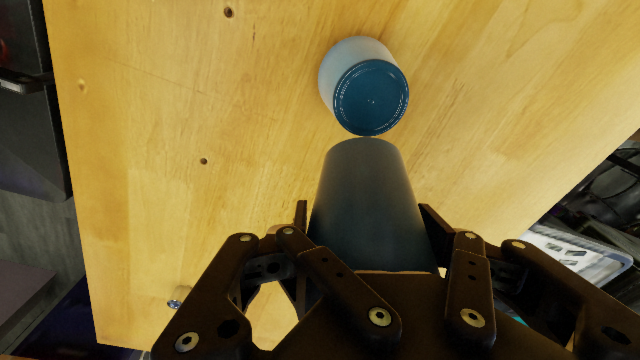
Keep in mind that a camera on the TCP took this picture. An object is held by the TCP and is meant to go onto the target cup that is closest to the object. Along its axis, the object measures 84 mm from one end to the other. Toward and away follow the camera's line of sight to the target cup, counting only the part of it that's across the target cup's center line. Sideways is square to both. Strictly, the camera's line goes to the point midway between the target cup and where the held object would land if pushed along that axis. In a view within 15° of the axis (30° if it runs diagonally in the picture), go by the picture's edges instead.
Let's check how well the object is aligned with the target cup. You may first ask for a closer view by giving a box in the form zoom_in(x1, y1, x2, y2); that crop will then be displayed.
zoom_in(240, 0, 520, 280)
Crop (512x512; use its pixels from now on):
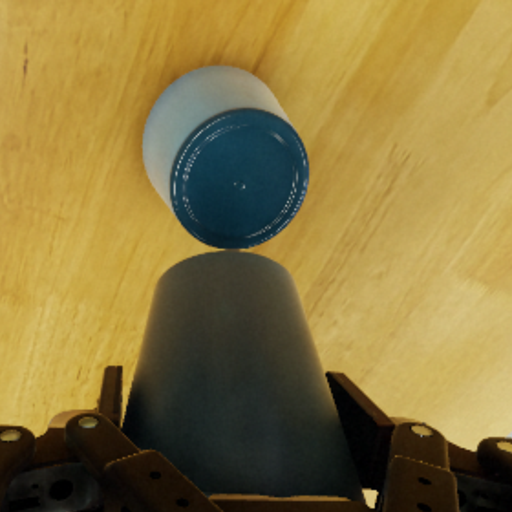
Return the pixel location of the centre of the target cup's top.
(240, 186)
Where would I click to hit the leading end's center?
(223, 293)
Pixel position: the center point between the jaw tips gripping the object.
(218, 382)
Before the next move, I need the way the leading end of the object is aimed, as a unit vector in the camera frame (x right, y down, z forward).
[0.06, -0.86, 0.50]
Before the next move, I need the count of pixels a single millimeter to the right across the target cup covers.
2.7
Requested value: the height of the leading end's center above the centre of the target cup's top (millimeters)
21.4 mm
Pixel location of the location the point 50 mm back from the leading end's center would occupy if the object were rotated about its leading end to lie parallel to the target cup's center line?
(247, 368)
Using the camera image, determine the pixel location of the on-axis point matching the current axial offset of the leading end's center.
(250, 201)
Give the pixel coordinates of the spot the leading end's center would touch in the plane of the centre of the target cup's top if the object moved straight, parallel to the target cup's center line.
(215, 270)
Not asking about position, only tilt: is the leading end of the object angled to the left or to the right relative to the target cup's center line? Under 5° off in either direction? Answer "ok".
Right
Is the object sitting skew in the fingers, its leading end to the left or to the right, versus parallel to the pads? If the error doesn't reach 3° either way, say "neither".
neither
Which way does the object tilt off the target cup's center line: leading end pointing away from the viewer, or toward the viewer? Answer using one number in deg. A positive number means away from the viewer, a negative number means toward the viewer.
-24
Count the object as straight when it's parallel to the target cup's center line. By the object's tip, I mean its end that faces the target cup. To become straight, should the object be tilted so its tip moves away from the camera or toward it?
It should be tilted so its tip moves away from the camera.
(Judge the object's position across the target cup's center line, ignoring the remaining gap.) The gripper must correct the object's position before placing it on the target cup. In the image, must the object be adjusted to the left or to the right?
To the right
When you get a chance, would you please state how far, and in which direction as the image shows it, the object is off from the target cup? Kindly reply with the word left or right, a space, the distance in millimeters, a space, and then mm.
left 22.6 mm
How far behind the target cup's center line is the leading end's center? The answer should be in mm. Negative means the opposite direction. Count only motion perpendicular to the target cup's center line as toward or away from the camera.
28.9
